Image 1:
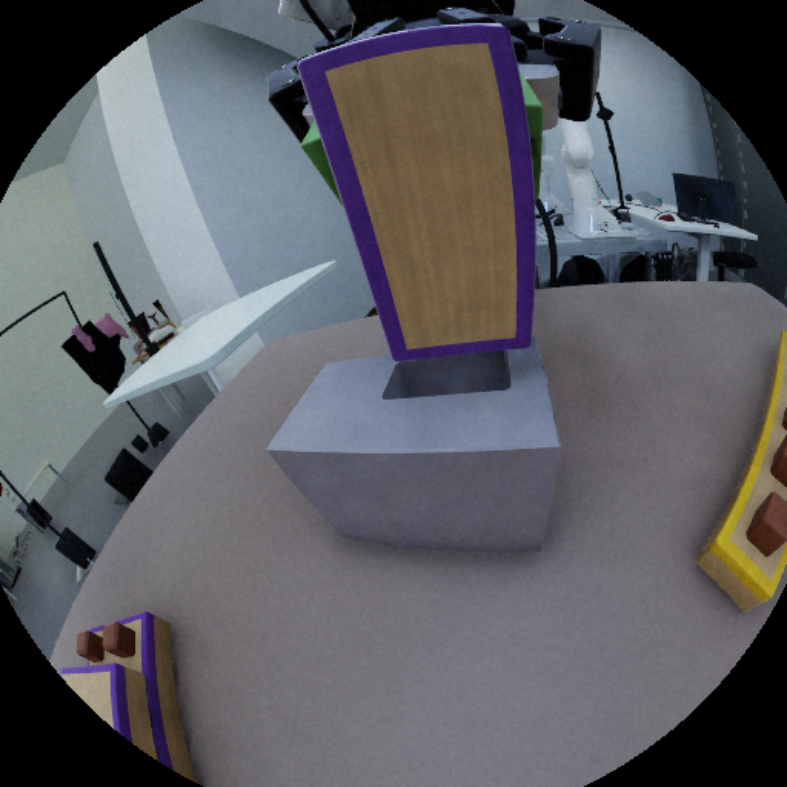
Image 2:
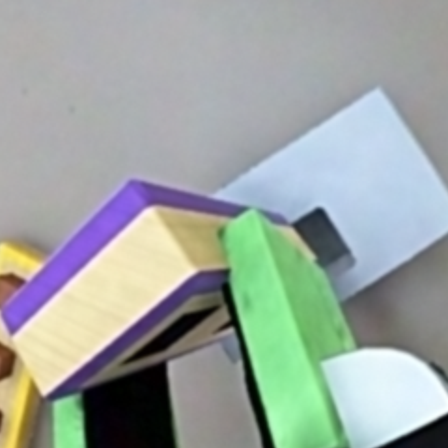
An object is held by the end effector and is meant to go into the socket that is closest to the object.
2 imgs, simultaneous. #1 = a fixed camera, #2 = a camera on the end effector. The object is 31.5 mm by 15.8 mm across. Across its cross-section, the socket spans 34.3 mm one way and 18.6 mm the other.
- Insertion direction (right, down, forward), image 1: [0.30, 0.77, 0.56]
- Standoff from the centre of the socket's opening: 13 mm
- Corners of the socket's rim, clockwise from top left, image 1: (396, 362), (507, 349), (511, 389), (380, 400)
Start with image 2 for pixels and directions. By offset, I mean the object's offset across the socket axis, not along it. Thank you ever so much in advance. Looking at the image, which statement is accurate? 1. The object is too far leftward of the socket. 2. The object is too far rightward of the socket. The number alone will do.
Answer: 1
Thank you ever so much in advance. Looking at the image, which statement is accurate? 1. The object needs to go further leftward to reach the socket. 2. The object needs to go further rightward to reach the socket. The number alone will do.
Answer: 2
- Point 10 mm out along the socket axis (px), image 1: (438, 342)
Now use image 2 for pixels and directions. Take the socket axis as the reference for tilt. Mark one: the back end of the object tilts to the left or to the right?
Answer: left
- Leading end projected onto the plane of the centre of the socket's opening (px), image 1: (468, 378)
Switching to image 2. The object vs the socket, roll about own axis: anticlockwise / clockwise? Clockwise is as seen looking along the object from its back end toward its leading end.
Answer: Anticlockwise
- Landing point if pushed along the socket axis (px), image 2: (259, 271)
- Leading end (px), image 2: (251, 278)
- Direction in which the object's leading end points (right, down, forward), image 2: [0.34, 0.17, 0.92]
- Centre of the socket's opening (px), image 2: (284, 268)
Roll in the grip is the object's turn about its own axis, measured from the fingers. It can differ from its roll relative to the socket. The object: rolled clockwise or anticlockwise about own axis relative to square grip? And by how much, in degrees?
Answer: Anticlockwise, 9°
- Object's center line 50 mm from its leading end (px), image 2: (137, 293)
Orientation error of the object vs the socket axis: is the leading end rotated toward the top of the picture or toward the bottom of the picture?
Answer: Down
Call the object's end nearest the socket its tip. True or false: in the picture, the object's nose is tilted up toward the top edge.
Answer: False
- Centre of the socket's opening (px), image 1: (446, 373)
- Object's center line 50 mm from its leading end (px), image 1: (419, 109)
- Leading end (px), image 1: (459, 335)
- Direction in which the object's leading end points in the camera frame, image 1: [0.23, 0.66, 0.72]
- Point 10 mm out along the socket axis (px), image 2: (280, 273)
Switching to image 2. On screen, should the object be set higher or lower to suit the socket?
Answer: higher
